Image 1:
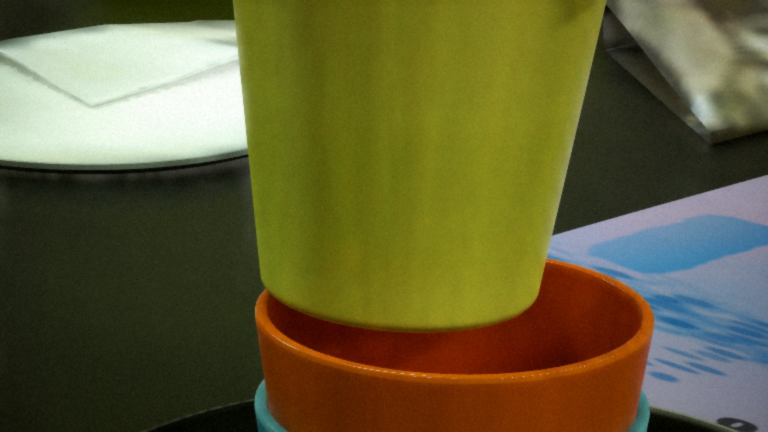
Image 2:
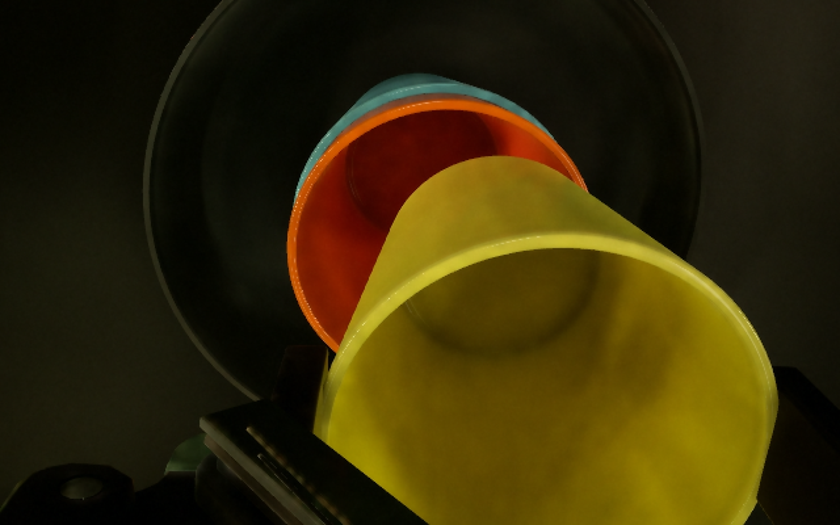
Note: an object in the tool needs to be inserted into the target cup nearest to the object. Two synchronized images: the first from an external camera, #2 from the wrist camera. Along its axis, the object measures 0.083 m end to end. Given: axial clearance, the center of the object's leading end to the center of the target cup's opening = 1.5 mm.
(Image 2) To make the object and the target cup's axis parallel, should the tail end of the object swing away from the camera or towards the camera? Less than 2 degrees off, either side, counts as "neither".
neither
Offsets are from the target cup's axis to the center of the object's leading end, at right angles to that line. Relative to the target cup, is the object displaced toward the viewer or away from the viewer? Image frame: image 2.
Away from the viewer
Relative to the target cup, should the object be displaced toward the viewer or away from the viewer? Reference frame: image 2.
Toward the viewer
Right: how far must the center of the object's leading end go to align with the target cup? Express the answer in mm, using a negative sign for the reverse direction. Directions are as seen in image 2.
-11.6
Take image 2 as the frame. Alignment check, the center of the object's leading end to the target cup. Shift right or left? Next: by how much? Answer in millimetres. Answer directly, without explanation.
11.6 mm left
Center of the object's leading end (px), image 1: (399, 289)
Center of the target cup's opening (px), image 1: (455, 308)
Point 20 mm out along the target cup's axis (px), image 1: (457, 210)
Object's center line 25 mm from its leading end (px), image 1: (406, 167)
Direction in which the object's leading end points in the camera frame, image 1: [-0.06, 0.95, 0.29]
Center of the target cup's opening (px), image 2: (443, 254)
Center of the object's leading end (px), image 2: (494, 259)
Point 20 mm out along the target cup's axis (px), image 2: (451, 285)
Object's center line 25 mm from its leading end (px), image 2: (506, 302)
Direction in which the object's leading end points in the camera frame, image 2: [-0.03, -0.39, 0.92]
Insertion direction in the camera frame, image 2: [-0.07, -0.37, 0.93]
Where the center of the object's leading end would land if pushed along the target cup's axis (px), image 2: (493, 257)
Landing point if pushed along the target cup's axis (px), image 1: (399, 296)
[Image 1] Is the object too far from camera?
Yes
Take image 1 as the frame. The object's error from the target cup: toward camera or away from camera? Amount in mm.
Away from camera, 6.2 mm.
